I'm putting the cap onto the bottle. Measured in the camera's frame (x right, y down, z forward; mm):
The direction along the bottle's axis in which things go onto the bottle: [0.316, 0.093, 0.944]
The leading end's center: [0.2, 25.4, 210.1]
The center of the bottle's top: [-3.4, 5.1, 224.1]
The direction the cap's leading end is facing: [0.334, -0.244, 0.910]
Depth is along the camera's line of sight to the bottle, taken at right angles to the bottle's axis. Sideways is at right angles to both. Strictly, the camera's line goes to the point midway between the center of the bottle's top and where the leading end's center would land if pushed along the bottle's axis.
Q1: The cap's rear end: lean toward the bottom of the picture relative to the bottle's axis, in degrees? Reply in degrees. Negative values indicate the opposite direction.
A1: 20
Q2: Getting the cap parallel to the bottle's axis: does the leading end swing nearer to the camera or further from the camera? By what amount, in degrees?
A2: 1° further
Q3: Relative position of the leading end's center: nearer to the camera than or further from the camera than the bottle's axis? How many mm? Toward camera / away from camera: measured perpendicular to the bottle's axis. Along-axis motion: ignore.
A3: 9.0 mm nearer
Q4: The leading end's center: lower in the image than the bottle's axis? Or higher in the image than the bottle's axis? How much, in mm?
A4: 21.0 mm lower
